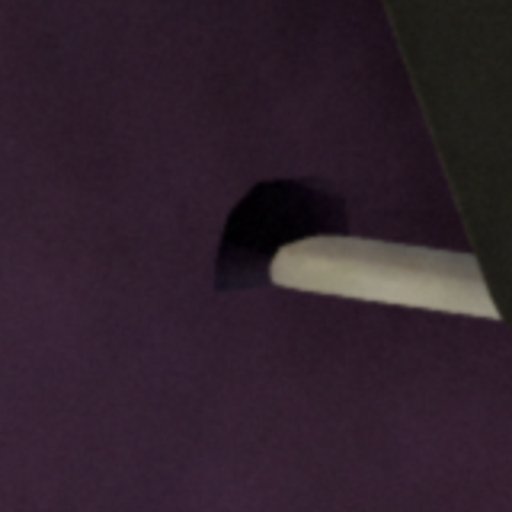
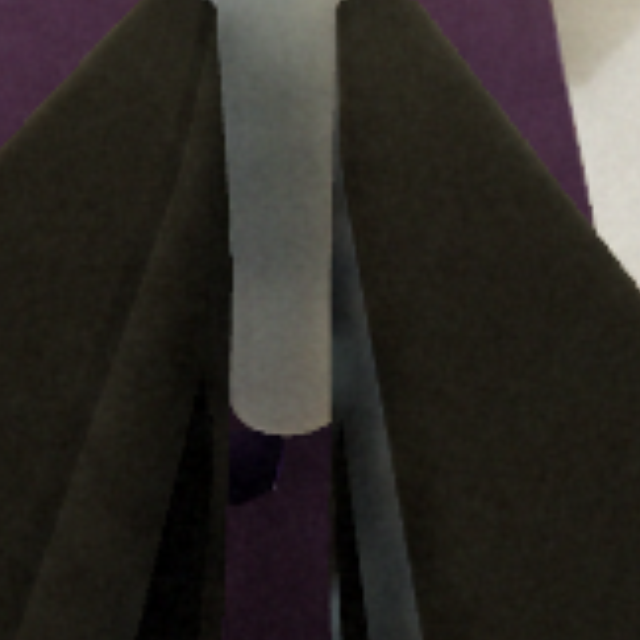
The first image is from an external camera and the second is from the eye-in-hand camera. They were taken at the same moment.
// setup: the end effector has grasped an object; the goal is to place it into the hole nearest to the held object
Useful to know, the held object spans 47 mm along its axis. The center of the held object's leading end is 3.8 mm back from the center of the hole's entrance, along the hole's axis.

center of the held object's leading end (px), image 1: (281, 254)
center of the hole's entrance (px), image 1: (284, 231)
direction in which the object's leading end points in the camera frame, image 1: [-0.83, -0.12, 0.54]
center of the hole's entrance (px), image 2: (201, 463)
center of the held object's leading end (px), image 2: (286, 431)
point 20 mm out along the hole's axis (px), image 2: (230, 207)
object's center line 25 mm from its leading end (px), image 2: (276, 97)
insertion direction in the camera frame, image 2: [-0.09, 0.68, 0.73]
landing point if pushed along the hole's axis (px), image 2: (278, 471)
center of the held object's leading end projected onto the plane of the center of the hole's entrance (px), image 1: (223, 237)
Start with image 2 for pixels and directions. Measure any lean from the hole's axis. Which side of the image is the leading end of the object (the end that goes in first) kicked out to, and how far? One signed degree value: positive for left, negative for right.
-6.8°
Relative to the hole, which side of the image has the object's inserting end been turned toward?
Right
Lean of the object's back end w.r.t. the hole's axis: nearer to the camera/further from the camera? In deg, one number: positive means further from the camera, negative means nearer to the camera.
-5.5
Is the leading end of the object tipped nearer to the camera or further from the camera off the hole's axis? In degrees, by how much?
further, 5.5°
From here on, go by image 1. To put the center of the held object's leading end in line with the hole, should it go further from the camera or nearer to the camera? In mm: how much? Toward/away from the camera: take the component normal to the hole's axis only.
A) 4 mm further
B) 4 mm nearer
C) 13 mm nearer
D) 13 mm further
A
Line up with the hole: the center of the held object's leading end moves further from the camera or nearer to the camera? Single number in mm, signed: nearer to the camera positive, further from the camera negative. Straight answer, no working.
-4
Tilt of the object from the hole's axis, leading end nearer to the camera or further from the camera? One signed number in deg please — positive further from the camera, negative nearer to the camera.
-5.7
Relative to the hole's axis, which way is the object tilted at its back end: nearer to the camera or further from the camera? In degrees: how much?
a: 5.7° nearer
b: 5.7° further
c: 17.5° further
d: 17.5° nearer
b
